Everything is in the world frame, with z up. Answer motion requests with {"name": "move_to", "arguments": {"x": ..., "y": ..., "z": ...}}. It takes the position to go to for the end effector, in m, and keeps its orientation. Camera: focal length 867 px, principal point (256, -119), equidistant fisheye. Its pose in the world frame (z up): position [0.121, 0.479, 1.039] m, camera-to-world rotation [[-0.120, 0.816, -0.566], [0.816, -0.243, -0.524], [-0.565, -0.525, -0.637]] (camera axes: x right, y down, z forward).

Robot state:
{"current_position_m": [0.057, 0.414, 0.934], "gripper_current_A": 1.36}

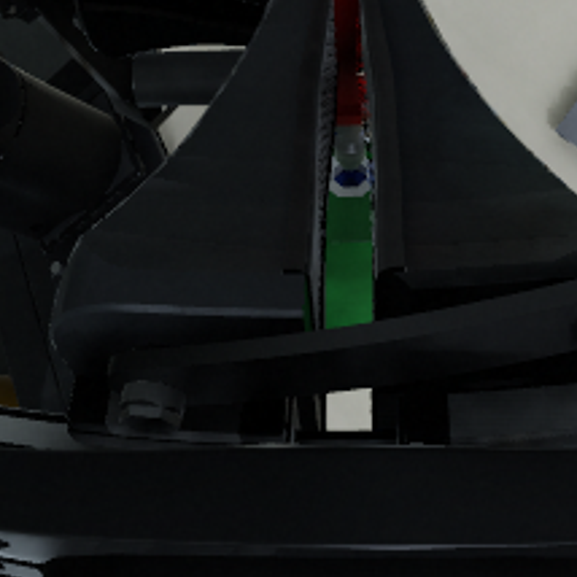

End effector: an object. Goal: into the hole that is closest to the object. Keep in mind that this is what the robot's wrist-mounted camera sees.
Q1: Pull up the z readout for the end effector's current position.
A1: 0.934 m

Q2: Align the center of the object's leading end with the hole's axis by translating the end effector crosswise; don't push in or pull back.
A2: {"name": "move_to", "arguments": {"x": 0.056, "y": 0.413, "z": 0.934}}
